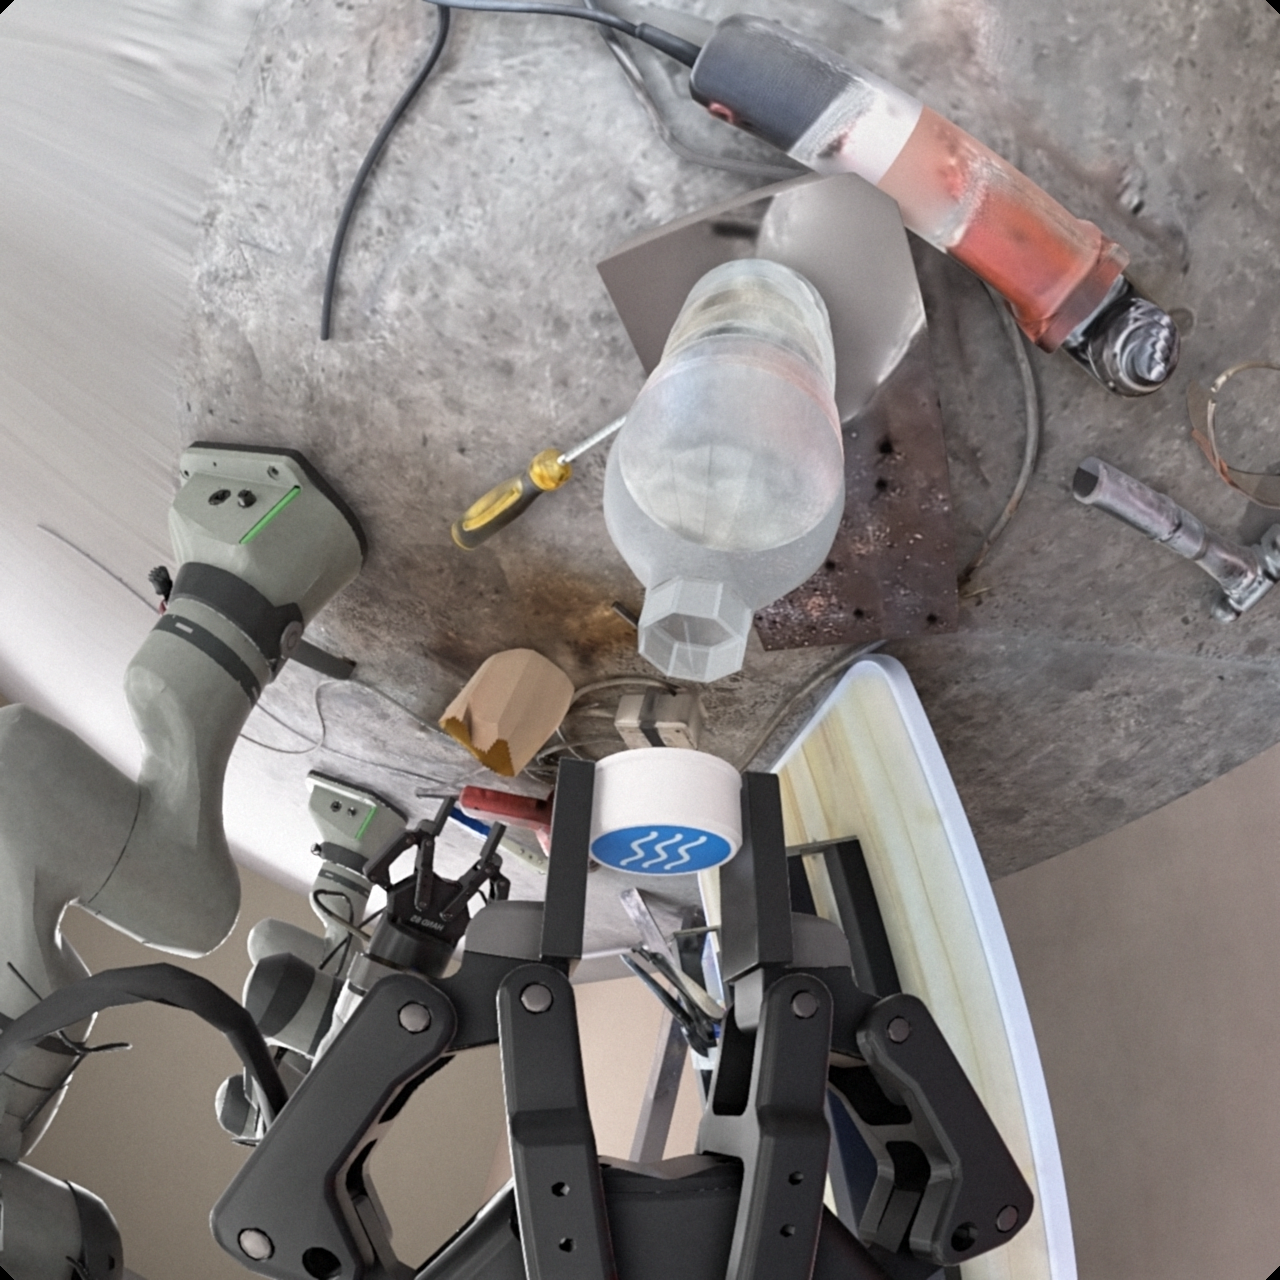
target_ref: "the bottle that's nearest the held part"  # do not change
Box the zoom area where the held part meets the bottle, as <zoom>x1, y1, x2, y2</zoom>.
<zoom>500, 480, 920, 900</zoom>
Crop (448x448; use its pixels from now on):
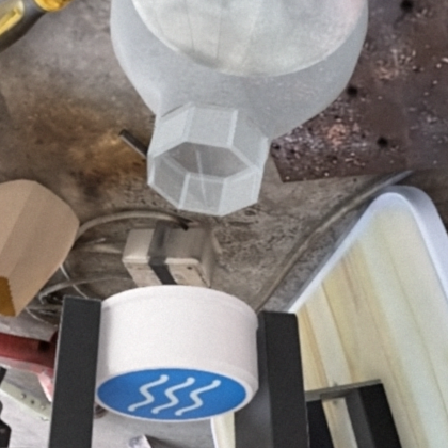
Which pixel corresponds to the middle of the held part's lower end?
[173, 327]
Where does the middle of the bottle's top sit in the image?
[203, 178]
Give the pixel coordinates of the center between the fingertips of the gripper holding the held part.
[171, 330]
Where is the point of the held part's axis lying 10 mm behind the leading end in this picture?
[172, 376]
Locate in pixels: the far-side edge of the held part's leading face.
[165, 361]
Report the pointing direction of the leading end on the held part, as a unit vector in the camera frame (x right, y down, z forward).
[0.03, -0.76, 0.65]
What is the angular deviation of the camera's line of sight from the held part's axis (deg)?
63°
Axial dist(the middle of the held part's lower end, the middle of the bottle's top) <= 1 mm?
no
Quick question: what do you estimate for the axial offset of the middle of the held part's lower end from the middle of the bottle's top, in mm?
34 mm
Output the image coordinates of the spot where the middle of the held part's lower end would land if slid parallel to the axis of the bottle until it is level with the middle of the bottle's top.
[203, 188]
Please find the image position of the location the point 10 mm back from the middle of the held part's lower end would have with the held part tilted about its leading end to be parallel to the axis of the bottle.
[162, 375]
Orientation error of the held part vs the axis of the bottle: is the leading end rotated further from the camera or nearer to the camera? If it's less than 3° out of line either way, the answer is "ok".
ok
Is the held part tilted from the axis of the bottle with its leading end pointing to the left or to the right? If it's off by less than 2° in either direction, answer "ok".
left
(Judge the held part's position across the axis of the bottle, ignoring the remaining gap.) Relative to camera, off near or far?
Far
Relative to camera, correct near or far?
Near
